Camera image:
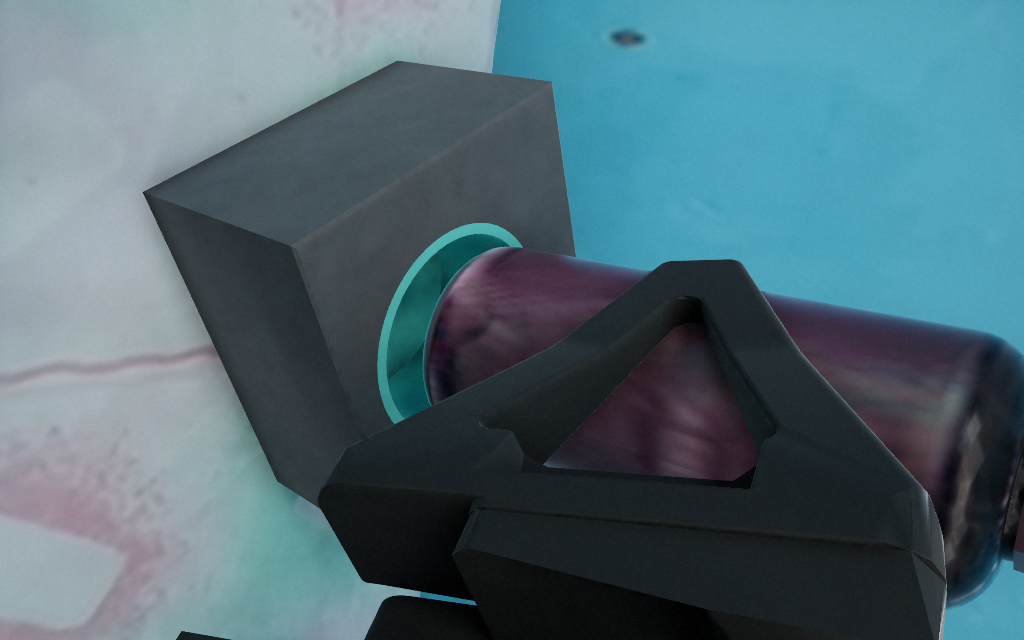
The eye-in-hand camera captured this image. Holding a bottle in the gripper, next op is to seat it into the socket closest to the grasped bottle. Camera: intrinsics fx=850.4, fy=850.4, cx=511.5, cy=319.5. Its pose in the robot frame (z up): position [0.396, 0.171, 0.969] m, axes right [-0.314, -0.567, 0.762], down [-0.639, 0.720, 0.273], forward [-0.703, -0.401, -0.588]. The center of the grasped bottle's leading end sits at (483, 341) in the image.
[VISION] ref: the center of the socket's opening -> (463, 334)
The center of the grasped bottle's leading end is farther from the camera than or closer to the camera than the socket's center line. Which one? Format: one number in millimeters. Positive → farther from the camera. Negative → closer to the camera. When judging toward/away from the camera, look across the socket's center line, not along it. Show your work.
Leading end at (483, 341), socket at (463, 334)
Gap along the axis ≈ 3.4 mm
Pushed straight in, it lands at (472, 337)
Its miss has a component of 8.7 px farther from the camera
Scale that way ≈ 2.78 px/mm
Offset = 8.7 / 2.78 = 3.1 mm
Answer: 3.1
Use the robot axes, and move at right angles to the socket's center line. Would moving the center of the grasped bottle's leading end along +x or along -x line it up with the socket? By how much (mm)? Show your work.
Move down in the image ≈ 0.2 mm, along [-0.46, 0.89, 0.00]
Move farther from the camera ≈ -3.1 mm, along [-0.89, -0.46, 0.00]
x: 0.2 × -0.46 + -3.1 × -0.89 = 2.7 mm
Answer: 2.7 mm +x
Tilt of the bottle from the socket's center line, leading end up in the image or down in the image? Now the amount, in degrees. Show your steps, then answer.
Leading end at (483, 341)
50 mm back along its center line: (686, 396)
If it were straight, that would be at (680, 418)
The difference has a component of 22.0 px up in the image
At about 5.32 px/mm, that's 22.0 / 5.32 = 4.1 mm
Its back end leans asin(4.1 / 50) = 5° that way, so its leading end points down in the image
Answer: 5 deg down
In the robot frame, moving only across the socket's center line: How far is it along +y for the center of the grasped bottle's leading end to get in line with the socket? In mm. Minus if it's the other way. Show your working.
Move down in the image ≈ 0.2 mm, along [-0.46, 0.89, 0.00]
Move farther from the camera ≈ -3.1 mm, along [-0.89, -0.46, 0.00]
y: 0.2 × 0.89 + -3.1 × -0.46 = 1.6 mm
Answer: 1.6
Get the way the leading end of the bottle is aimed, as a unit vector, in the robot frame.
[-0.05, 0.07, -1.00]
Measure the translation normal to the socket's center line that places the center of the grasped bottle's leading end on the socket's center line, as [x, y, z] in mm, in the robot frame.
[2.7, 1.6, 0.0]
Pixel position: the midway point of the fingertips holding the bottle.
(723, 364)
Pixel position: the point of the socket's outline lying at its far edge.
(518, 356)
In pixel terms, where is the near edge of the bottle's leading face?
(424, 318)
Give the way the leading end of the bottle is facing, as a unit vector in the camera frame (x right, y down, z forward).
[-0.78, -0.19, 0.59]
